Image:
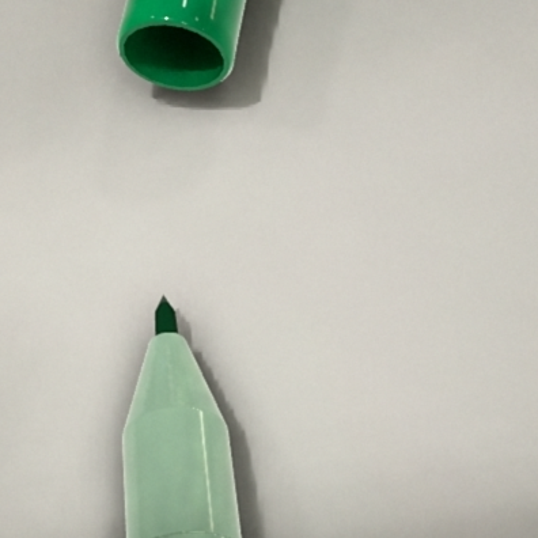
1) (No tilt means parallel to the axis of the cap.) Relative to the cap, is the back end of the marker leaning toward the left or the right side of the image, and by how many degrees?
Toward the right side, 12.9 degrees
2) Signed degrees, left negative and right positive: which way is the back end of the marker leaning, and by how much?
+12.9°
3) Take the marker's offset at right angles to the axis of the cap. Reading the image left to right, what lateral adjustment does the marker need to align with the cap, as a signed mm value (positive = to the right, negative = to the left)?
-3.5 mm
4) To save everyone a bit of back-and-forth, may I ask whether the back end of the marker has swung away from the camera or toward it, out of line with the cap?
Toward
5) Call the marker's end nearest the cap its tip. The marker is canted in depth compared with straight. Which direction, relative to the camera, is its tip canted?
Away from the camera
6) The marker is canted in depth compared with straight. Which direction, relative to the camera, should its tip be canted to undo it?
Toward the camera
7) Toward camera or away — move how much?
3.8 mm toward the camera.
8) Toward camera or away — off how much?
3.8 mm away from the camera.
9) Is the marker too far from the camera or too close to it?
Too far from the camera, by 3.8 mm.
